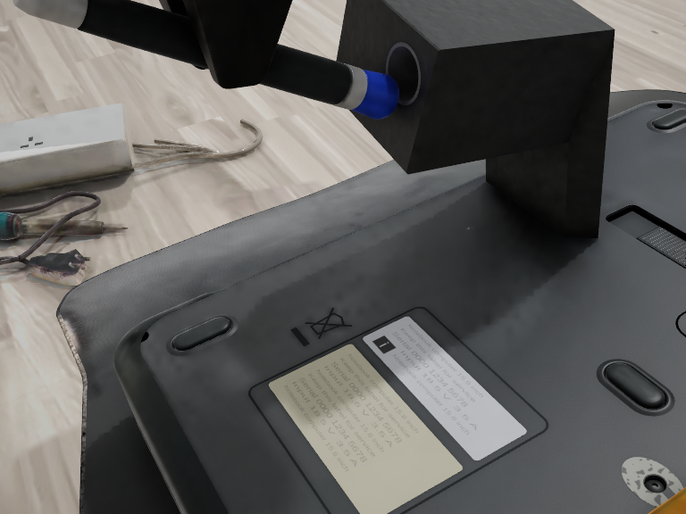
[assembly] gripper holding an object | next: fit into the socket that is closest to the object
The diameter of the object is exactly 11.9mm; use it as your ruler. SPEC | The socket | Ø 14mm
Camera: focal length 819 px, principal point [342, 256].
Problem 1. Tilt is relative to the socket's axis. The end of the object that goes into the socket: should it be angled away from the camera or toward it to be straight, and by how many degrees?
Toward the camera, 10°

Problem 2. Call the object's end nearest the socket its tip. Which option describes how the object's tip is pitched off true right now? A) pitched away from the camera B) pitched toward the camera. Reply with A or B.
A

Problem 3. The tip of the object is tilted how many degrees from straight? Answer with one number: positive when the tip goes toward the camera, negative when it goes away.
-10°

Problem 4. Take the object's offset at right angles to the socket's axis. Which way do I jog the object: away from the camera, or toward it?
toward

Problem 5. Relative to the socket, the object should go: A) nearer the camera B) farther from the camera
A

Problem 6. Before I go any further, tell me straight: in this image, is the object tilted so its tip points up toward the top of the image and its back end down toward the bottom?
No

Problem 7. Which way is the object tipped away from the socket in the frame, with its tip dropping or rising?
dropping

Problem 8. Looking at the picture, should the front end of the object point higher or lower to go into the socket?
higher

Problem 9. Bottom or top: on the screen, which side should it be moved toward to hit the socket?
top

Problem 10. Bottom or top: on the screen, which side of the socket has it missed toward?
bottom

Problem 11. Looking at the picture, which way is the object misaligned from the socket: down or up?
Down
